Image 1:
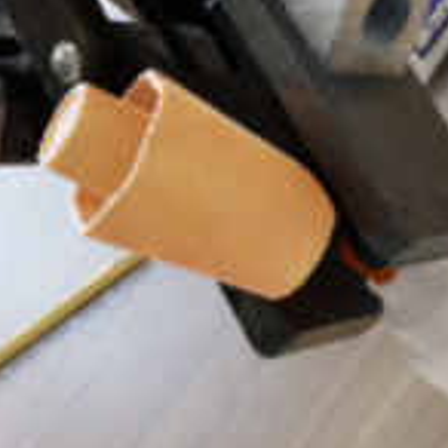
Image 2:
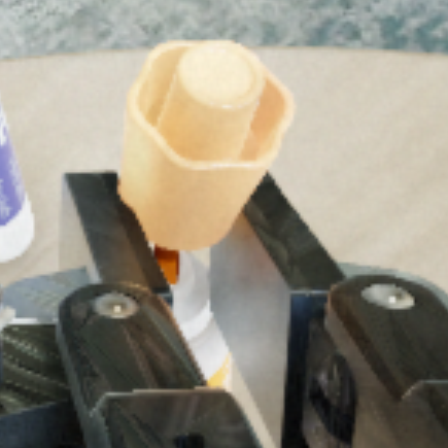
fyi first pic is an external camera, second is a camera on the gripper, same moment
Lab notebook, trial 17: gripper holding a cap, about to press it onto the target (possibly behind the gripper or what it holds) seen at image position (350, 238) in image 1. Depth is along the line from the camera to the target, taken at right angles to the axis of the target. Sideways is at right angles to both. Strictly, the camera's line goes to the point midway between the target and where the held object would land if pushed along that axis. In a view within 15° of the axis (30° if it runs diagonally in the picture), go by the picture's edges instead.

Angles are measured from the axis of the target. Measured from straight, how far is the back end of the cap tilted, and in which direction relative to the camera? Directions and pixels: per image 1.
6°, away from the camera

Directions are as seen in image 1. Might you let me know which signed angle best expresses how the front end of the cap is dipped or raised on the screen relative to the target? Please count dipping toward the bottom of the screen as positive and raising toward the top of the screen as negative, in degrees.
-10°

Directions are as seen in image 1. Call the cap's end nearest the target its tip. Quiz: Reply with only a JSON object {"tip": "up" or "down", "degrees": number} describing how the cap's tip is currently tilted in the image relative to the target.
{"tip": "up", "degrees": 10}

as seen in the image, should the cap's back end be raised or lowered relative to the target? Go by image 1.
it should be raised.

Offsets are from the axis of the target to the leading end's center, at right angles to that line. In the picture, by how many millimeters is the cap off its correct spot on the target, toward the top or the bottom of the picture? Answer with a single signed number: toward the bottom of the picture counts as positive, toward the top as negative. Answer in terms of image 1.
+3.8 mm

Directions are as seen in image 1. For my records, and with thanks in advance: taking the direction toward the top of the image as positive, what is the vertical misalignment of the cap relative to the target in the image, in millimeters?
-3.8 mm

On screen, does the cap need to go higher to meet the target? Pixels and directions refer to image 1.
Yes
